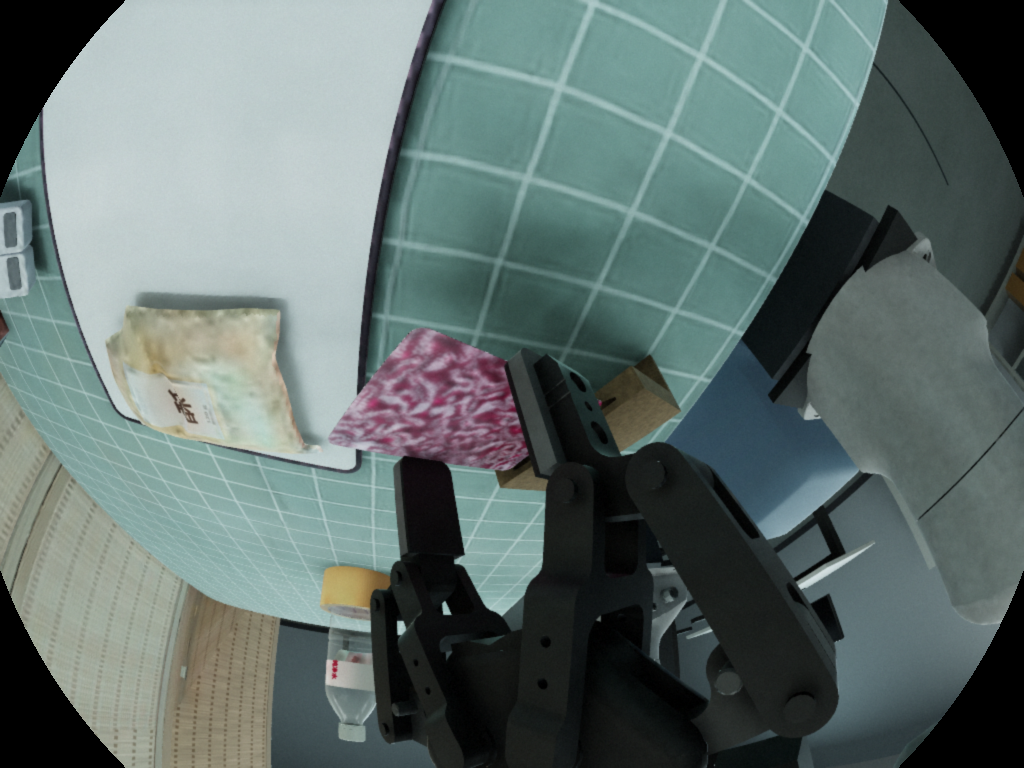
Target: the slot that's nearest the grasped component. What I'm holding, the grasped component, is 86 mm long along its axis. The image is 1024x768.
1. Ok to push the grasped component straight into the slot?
Not yet. Move the grasped component 2.9 mm up in the image and 2.0 mm farther from the camera. Then guide it straight in.

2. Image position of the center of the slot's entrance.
[559, 433]

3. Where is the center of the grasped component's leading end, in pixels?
[552, 439]

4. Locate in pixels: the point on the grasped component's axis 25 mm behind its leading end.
[512, 429]

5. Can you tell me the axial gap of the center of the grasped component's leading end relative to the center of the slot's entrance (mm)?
6.2

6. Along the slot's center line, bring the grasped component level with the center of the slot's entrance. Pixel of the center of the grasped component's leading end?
[561, 441]
